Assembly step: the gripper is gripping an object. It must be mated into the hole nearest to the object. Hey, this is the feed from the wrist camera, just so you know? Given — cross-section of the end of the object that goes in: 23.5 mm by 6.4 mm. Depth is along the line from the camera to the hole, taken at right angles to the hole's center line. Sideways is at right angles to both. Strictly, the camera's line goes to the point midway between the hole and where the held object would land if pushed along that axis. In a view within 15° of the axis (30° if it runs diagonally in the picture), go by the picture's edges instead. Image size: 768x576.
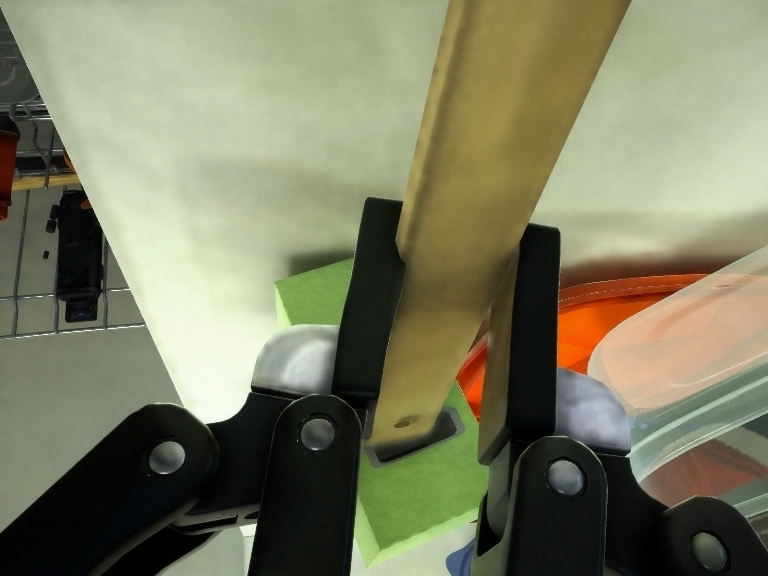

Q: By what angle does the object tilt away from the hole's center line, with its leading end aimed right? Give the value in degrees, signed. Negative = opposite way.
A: 1
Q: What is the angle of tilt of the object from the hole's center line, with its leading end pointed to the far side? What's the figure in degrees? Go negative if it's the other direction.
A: -1
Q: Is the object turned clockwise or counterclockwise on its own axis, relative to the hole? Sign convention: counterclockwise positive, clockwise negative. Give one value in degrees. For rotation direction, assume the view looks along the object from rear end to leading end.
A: -12
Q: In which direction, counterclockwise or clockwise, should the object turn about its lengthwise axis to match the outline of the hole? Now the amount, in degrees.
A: counterclockwise, 12 degrees
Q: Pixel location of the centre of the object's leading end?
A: (389, 433)
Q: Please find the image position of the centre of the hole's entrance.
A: (414, 435)
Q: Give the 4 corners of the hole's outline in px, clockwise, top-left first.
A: (369, 438), (446, 408), (458, 433), (380, 465)
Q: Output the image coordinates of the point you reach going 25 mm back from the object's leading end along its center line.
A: (399, 402)
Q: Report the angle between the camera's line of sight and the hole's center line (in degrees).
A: 19 degrees
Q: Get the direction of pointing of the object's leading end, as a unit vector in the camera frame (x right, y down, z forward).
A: [-0.10, 0.51, 0.85]
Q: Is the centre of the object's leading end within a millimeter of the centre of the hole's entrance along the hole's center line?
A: yes
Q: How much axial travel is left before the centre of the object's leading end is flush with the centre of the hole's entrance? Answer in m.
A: 0.0004 m
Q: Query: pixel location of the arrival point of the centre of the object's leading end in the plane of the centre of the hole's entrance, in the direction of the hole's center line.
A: (389, 433)
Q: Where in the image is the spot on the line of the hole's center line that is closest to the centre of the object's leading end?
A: (414, 435)
